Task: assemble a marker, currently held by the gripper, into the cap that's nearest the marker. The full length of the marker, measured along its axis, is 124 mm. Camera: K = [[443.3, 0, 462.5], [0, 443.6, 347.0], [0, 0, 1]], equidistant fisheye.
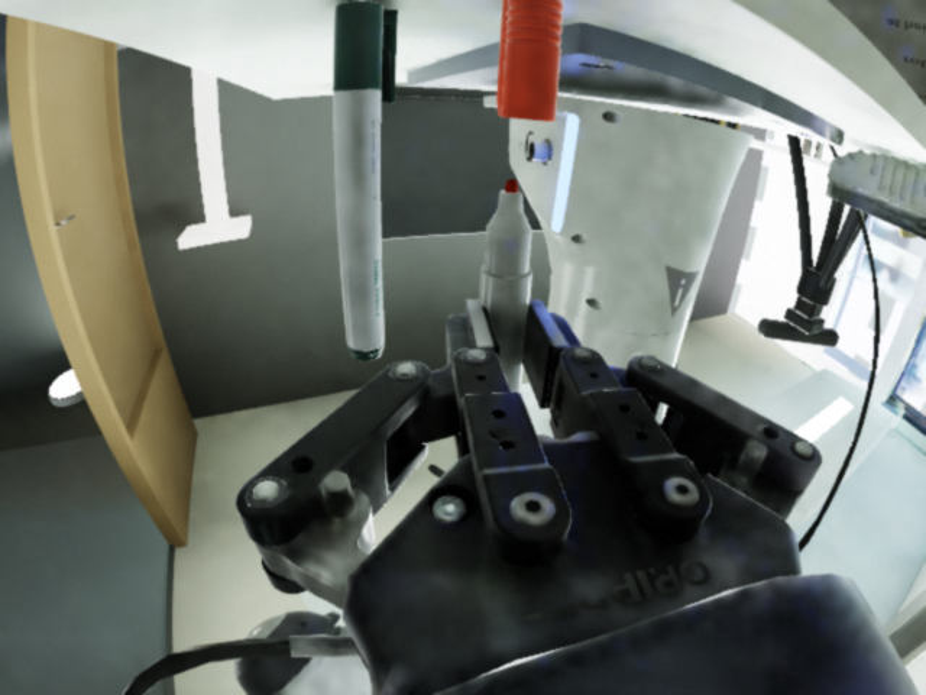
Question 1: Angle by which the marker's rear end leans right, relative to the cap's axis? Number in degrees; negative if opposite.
0.4
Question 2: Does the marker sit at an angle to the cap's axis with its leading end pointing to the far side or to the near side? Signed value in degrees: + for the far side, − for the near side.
-1.6
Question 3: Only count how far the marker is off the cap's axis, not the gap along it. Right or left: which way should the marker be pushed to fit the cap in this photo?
It should be pushed to the right.
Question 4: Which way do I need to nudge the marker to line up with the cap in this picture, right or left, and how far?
Right, 4 mm
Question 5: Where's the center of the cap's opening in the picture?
[527, 118]
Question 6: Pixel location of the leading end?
[512, 179]
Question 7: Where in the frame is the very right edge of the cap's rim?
[551, 120]
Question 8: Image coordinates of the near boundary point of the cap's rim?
[527, 119]
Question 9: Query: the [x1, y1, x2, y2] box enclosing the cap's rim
[503, 117, 551, 120]
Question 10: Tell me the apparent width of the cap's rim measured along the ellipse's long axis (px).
48
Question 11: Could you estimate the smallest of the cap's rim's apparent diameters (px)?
1
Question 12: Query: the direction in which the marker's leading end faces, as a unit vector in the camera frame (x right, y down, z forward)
[0.02, -0.85, -0.53]
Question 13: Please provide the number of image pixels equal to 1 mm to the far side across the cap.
0.1
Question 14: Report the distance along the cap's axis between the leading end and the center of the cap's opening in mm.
19 mm
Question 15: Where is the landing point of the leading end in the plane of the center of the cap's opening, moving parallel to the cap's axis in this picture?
[515, 118]
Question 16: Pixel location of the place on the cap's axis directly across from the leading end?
[523, 178]
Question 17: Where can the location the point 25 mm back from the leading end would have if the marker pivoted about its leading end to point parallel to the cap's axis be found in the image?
[506, 255]
